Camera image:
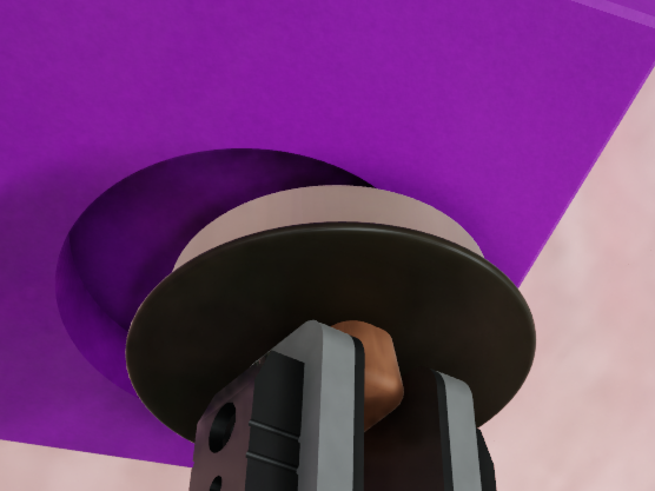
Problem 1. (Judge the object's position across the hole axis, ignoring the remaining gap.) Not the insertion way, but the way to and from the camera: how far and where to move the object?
5.4 mm farther from the camera
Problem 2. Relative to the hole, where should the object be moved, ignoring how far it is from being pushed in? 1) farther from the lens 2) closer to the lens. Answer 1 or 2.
1
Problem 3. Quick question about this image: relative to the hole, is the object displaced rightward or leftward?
It's displaced rightward.
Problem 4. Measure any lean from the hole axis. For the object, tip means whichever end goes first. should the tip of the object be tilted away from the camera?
yes
